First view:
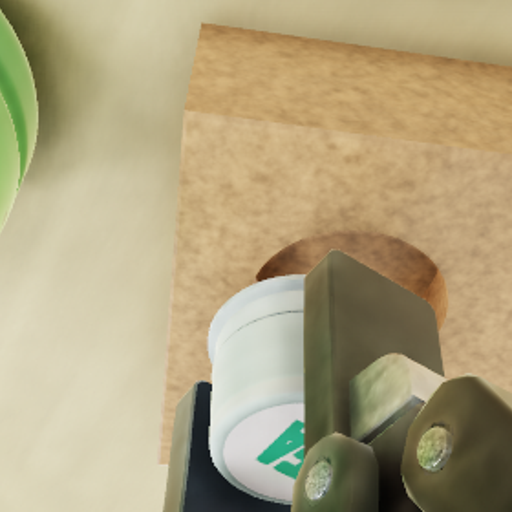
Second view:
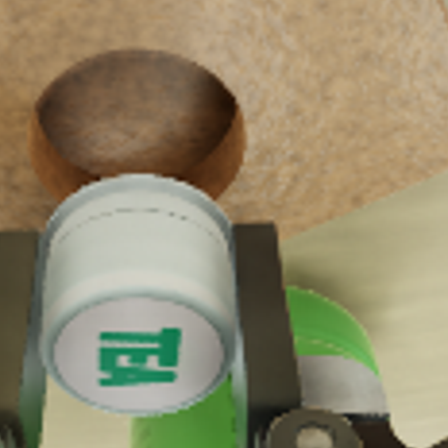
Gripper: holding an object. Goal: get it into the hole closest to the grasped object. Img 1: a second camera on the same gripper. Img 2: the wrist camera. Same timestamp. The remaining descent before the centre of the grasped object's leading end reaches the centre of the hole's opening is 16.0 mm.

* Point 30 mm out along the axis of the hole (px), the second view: (138, 262)

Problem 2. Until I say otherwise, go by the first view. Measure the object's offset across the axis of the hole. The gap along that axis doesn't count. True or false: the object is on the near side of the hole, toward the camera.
True

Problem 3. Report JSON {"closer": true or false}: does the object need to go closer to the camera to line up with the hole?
{"closer": false}
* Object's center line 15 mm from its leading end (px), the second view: (139, 316)
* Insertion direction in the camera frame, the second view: [0.08, -0.69, 0.72]
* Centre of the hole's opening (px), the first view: (347, 307)
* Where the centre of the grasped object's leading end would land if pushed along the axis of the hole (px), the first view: (303, 281)
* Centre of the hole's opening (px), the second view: (136, 144)
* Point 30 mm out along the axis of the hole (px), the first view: (353, 432)
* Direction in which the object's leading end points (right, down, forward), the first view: [0.01, -0.69, 0.73]
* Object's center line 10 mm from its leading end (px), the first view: (303, 387)
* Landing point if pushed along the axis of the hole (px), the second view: (138, 193)
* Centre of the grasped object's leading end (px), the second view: (139, 252)
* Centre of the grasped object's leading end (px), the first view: (302, 343)
